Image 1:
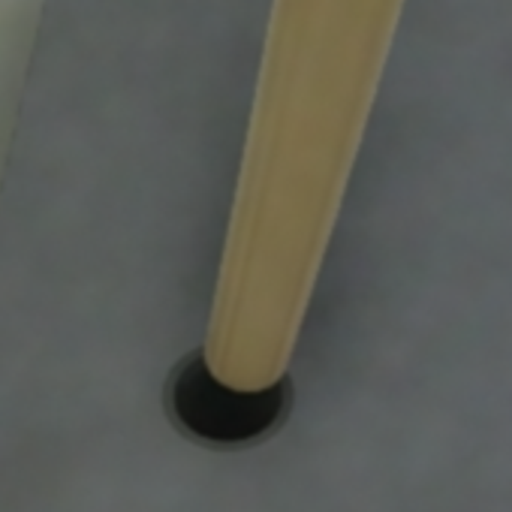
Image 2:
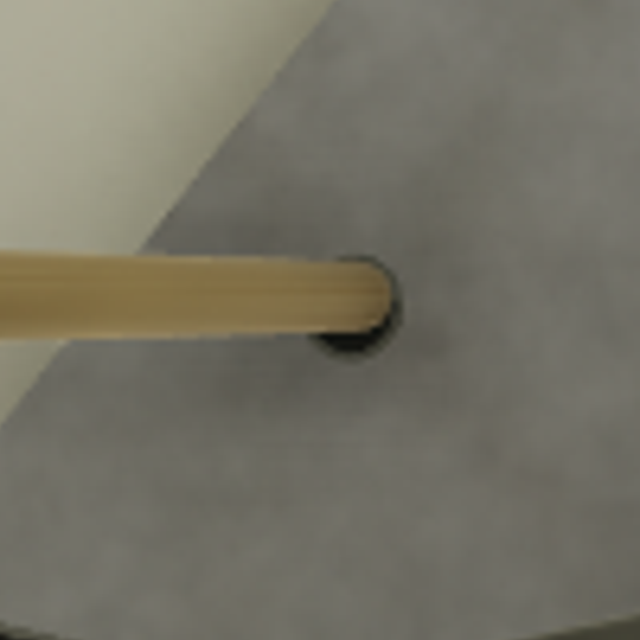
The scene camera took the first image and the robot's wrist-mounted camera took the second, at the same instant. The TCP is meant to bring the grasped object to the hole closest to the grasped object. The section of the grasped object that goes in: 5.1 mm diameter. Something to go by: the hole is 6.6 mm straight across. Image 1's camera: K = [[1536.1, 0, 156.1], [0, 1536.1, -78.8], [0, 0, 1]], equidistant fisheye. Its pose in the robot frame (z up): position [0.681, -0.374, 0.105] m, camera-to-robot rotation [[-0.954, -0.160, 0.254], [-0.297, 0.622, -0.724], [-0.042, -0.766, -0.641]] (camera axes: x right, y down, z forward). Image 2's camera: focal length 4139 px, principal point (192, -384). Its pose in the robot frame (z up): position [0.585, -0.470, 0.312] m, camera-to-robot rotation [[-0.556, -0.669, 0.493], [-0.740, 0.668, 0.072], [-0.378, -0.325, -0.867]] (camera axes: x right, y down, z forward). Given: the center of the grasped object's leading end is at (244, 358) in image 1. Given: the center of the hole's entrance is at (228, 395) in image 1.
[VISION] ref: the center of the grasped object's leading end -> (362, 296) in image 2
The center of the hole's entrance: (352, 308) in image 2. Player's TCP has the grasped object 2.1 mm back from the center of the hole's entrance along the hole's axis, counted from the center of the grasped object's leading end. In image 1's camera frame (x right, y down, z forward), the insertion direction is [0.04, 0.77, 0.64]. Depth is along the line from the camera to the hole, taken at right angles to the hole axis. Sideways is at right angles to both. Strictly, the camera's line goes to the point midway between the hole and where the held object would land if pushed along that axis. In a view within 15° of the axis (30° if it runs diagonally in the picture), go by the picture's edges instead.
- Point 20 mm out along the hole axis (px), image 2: (253, 256)
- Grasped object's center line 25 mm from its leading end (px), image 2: (239, 296)
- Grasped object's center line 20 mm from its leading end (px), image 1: (291, 182)
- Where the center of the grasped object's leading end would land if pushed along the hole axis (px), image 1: (244, 378)

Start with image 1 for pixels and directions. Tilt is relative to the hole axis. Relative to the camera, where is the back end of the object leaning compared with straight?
Toward the camera

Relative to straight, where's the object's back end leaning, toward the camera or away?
It's leaning toward the camera.
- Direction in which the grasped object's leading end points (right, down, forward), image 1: [-0.07, 0.66, 0.74]

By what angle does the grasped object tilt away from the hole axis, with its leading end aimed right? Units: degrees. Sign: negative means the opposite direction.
-6.4

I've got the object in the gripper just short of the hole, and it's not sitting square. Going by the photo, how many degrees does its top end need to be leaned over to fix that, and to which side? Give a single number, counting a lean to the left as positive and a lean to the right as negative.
6.4°

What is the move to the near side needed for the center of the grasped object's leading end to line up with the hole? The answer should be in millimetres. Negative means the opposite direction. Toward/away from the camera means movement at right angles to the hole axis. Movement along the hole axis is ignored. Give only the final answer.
1.2

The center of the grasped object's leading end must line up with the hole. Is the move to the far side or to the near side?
Near side
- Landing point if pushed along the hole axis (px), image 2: (371, 301)

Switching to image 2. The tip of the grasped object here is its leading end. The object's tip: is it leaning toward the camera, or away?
away

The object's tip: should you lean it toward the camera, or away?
toward
